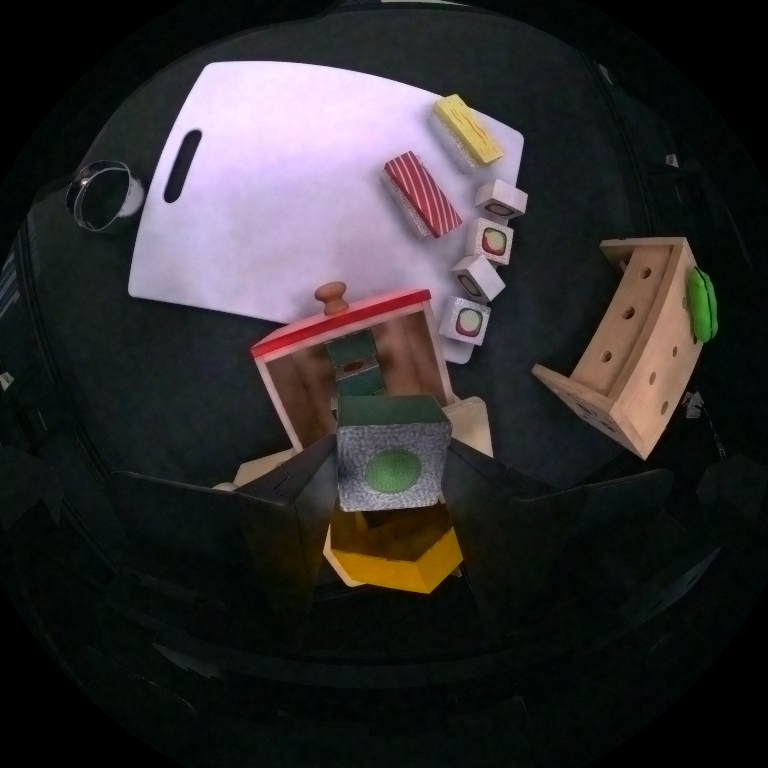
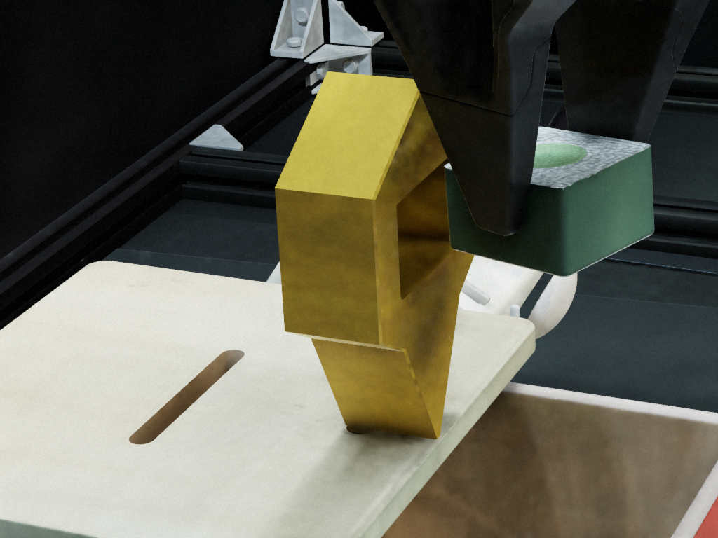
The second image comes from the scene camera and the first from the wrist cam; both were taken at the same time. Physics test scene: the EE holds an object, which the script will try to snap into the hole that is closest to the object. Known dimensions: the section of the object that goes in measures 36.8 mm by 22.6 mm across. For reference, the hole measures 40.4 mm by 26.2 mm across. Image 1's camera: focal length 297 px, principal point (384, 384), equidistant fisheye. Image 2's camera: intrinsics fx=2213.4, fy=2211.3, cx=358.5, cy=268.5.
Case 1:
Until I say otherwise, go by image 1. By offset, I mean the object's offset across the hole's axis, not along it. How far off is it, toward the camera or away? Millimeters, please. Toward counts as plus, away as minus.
+10.8 mm
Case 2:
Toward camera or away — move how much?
10.8 mm away from the camera.
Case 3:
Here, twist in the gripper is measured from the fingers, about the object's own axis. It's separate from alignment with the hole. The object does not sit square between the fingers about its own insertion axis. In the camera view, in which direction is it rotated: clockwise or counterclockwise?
Counterclockwise
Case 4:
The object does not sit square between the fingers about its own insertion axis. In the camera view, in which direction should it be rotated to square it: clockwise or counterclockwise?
Clockwise
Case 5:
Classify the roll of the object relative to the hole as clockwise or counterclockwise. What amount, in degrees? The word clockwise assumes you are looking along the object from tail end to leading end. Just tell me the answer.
Clockwise, 1 deg
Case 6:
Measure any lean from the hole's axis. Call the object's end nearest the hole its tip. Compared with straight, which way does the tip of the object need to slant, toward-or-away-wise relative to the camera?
Toward the camera
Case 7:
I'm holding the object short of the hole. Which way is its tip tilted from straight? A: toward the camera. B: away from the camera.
B
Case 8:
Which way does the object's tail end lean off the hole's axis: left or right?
Right
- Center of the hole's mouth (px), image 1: (396, 499)
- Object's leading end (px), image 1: (386, 491)
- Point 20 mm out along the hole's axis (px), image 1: (383, 466)
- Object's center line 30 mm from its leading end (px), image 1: (389, 426)
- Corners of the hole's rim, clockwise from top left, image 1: (353, 494), (430, 468), (447, 502), (357, 532)
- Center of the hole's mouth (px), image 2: (430, 223)
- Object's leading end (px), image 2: (491, 186)
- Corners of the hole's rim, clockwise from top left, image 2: (396, 203), (458, 148), (461, 242), (400, 302)
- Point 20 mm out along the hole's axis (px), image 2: (504, 232)
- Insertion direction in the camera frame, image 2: [-0.91, -0.12, 0.39]
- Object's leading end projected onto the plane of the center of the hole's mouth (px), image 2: (431, 180)
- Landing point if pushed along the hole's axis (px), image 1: (396, 516)
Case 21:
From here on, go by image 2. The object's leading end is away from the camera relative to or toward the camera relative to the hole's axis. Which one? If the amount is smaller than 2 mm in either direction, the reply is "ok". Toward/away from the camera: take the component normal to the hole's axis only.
Toward
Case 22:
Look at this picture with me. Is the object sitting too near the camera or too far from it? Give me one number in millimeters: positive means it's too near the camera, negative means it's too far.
+2.4 mm
